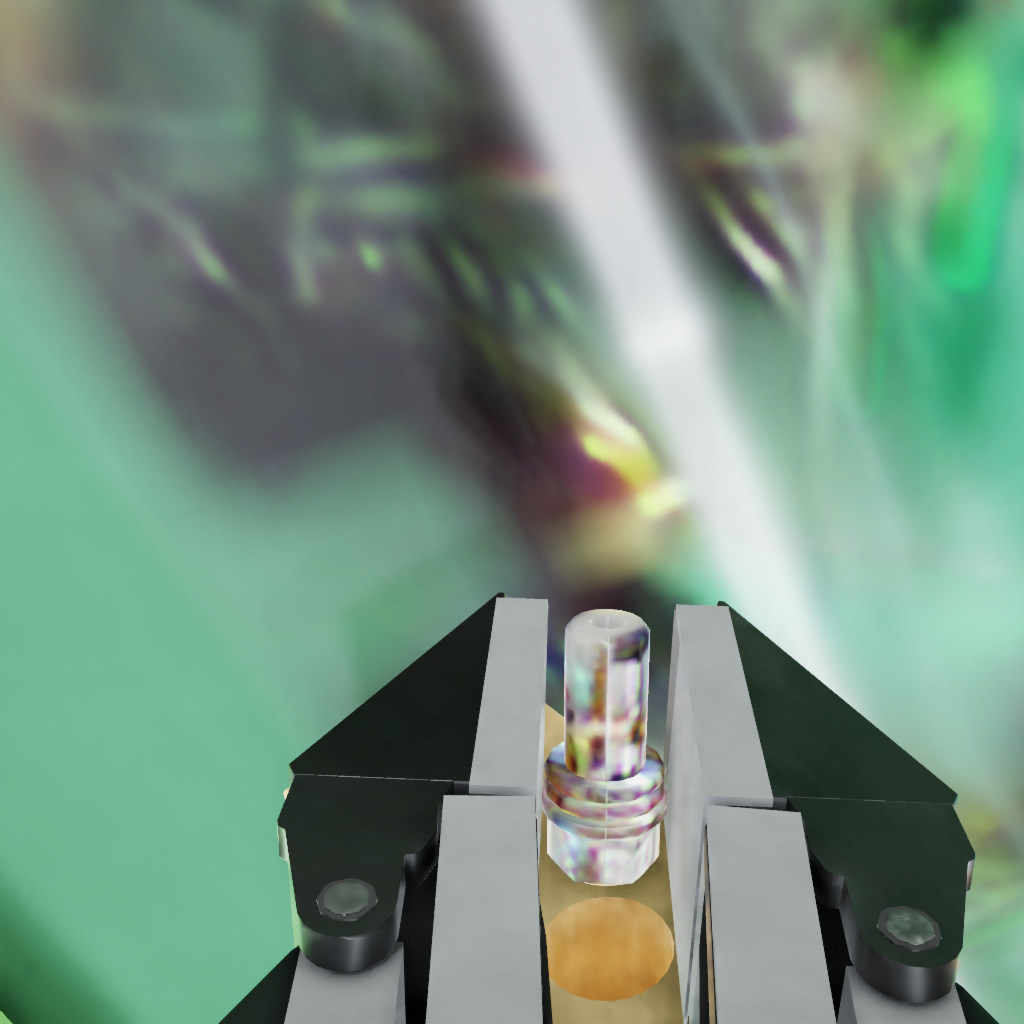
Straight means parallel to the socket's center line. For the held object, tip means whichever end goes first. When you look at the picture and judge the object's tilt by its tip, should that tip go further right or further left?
The tip should go further right.

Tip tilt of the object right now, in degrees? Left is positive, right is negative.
+5°

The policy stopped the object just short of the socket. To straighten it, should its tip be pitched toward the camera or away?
Its tip should be pitched away from the camera.

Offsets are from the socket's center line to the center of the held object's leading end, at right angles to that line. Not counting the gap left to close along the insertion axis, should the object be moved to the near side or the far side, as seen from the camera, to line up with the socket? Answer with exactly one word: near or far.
near

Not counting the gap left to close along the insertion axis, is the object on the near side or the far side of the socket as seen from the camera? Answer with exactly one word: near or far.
far

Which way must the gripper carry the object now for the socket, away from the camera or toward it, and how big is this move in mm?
Toward the camera, 4.6 mm.
